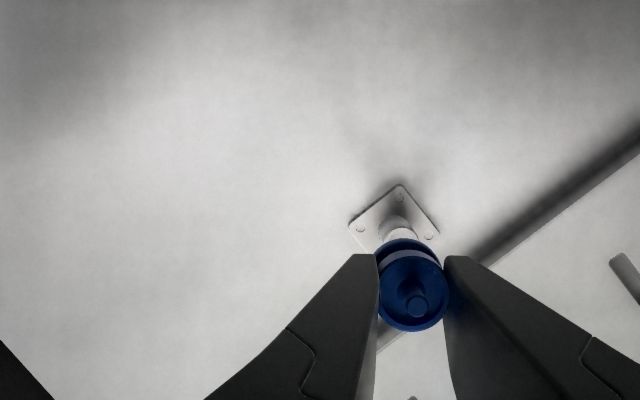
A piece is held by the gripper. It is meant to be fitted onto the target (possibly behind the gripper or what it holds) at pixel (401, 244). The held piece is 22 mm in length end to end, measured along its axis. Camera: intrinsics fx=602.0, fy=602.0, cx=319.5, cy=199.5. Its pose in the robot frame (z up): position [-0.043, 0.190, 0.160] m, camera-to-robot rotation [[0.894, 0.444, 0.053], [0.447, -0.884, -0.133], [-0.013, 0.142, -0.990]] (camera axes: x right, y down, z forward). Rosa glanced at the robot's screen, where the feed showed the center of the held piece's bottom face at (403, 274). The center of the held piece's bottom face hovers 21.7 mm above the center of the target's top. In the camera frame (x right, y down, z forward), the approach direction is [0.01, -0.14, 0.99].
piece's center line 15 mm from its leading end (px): (412, 294)
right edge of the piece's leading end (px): (440, 274)
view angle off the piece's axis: 14.5°
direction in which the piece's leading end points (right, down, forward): [0.04, -0.11, 0.99]
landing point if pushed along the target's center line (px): (391, 249)
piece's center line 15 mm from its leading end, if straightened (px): (414, 297)
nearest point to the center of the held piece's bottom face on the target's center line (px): (415, 268)
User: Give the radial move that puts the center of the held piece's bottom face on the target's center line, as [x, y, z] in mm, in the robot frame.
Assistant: [1.5, 2.2, 0.0]
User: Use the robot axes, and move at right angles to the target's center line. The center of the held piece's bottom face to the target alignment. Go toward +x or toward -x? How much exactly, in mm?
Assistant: 1.5 mm +x
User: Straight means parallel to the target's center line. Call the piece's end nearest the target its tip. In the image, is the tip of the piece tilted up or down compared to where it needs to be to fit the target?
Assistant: down
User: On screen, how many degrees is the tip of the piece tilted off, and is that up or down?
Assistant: 1.9°, down
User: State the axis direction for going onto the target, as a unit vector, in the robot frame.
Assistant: [0.00, 0.00, -1.00]
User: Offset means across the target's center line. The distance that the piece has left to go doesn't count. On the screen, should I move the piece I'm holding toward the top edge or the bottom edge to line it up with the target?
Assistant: top
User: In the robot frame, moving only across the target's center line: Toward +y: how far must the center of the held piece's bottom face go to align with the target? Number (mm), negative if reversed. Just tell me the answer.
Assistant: 2.2
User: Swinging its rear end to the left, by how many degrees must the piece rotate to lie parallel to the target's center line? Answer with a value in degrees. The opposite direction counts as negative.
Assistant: -1.4
